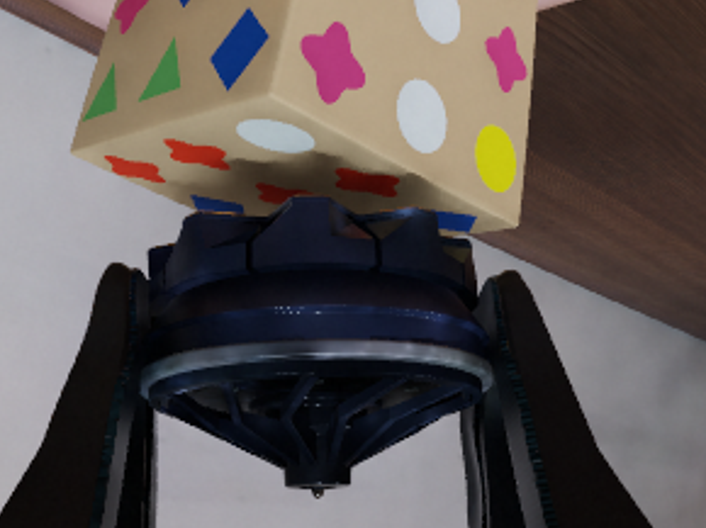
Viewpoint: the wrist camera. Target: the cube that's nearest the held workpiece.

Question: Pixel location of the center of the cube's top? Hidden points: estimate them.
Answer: (286, 197)

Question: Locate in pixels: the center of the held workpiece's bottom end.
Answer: (309, 249)

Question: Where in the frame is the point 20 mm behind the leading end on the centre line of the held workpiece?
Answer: (312, 376)

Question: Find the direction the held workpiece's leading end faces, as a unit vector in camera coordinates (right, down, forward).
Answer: [-0.02, -0.85, 0.52]

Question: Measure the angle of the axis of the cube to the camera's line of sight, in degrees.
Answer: 73

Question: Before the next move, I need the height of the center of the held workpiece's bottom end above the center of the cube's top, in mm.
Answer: 10.0

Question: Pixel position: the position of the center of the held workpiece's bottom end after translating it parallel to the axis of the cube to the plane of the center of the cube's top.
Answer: (321, 189)

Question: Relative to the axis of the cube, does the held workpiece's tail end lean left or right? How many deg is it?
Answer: 11° right

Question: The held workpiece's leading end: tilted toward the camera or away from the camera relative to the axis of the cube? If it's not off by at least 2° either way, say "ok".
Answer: Away

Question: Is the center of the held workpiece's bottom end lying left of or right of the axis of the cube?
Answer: Right

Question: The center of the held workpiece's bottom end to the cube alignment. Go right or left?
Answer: Left

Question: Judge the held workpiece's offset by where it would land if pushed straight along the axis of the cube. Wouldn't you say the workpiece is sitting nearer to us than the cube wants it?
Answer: Yes

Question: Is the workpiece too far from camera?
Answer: No
